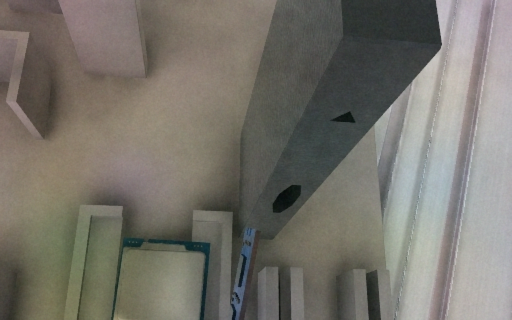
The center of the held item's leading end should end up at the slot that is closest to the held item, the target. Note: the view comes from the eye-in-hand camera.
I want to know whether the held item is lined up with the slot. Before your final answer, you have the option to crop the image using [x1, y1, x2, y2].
[140, 80, 380, 320]
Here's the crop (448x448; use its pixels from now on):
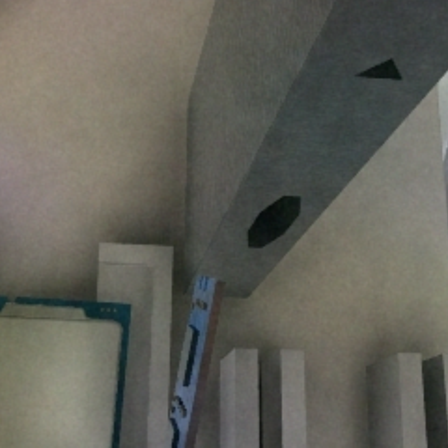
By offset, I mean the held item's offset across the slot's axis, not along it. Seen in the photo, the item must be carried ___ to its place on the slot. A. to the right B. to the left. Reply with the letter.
A
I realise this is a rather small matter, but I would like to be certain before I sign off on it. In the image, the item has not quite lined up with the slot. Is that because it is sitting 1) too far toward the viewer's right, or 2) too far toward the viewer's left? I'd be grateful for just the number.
2
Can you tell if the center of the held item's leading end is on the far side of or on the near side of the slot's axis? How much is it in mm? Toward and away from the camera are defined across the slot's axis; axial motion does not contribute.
near side, 13.7 mm
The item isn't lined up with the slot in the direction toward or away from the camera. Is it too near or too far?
Too near
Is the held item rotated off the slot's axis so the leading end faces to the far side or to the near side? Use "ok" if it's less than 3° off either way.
near side
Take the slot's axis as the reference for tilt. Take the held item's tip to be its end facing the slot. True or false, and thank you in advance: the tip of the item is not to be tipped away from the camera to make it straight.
False
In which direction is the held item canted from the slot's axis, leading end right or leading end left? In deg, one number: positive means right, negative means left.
10.5
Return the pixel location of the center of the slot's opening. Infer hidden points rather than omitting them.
(271, 224)
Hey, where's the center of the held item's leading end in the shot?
(209, 277)
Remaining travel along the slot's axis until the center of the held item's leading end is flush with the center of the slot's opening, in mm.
12.6 mm
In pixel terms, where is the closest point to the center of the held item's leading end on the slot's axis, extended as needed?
(272, 295)
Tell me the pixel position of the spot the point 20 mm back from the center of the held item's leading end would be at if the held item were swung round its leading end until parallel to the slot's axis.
(207, 409)
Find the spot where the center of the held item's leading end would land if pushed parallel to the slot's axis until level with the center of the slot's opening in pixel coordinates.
(210, 201)
